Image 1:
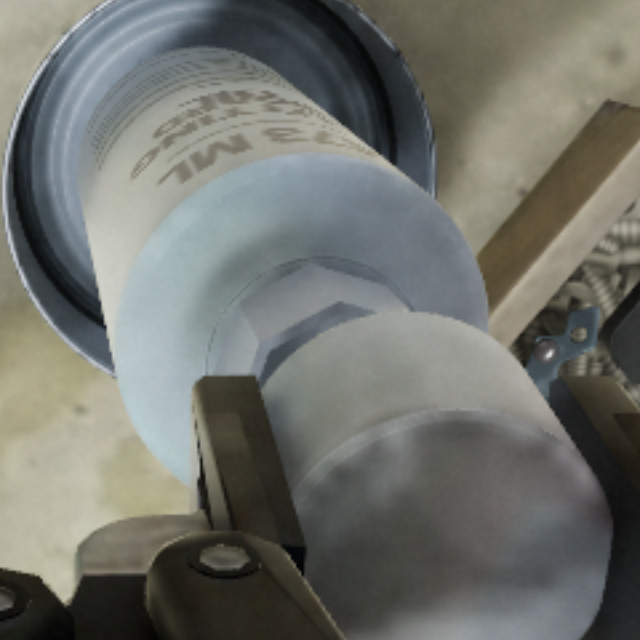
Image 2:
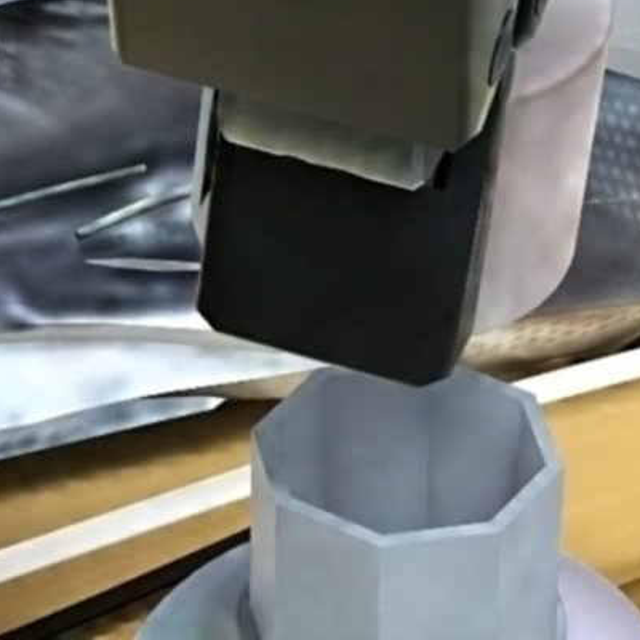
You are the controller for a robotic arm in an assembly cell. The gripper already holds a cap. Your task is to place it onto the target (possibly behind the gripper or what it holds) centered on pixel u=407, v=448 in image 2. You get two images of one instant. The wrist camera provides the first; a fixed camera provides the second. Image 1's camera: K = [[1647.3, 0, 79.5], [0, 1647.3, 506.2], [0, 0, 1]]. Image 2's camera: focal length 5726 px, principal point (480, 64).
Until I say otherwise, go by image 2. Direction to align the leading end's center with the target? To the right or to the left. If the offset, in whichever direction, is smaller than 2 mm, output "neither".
right
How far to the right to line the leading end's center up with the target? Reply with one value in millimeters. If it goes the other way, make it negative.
+3
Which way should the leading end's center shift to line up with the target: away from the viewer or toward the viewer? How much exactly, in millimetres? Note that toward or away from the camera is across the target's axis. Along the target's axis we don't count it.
toward, 1 mm
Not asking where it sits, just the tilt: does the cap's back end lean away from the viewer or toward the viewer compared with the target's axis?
toward
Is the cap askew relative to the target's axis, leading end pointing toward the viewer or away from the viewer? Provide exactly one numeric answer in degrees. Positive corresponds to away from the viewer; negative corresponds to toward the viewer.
+3
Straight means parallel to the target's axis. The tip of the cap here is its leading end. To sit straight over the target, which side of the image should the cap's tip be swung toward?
Right
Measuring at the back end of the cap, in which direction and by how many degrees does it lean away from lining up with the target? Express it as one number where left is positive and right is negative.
-5°
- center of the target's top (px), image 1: (343, 411)
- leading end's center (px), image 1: (391, 454)
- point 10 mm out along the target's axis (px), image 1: (360, 438)
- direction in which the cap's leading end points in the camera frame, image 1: [-0.01, -0.45, 0.89]
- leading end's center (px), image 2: (383, 220)
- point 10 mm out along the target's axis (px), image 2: (409, 355)
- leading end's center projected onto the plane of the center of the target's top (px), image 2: (377, 438)
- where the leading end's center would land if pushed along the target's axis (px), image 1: (349, 389)
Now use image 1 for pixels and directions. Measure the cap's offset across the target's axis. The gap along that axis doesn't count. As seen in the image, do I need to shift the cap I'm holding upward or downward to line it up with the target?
downward
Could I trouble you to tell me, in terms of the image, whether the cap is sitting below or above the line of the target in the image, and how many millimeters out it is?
Above, 3 mm
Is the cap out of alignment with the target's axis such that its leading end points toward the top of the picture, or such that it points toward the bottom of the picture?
up
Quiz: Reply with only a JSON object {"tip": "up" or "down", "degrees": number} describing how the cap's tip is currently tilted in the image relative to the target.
{"tip": "up", "degrees": 6}
